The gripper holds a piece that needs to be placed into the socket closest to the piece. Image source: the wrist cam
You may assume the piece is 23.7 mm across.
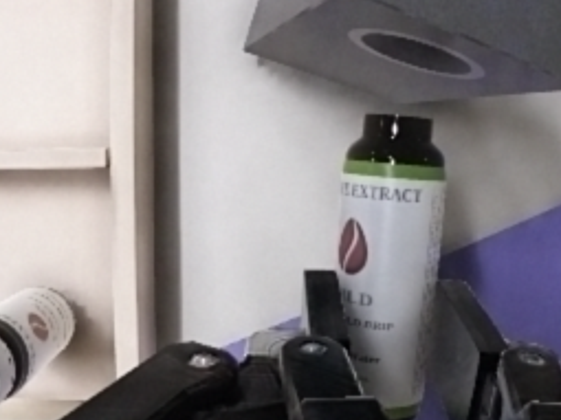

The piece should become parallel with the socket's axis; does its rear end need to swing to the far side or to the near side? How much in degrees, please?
near side, 5°

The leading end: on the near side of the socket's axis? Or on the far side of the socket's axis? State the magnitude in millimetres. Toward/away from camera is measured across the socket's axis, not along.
Unclear from this view: probably between 5.0 mm to the near side and 6.0 mm to the far side. I'd look again from closer, or from another side.

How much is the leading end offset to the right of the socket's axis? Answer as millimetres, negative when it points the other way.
0.0

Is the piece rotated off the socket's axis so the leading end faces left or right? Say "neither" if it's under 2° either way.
left

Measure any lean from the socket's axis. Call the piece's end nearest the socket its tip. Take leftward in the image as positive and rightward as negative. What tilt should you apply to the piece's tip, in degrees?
-12°

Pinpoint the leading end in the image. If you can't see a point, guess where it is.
(398, 117)

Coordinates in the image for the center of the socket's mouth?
(416, 54)

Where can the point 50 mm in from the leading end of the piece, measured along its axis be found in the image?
(379, 334)

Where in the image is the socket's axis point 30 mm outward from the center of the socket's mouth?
(379, 180)

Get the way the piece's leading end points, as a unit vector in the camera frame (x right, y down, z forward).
[0.07, -0.99, -0.12]

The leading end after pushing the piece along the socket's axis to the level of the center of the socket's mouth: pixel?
(416, 54)

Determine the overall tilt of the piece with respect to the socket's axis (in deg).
13°
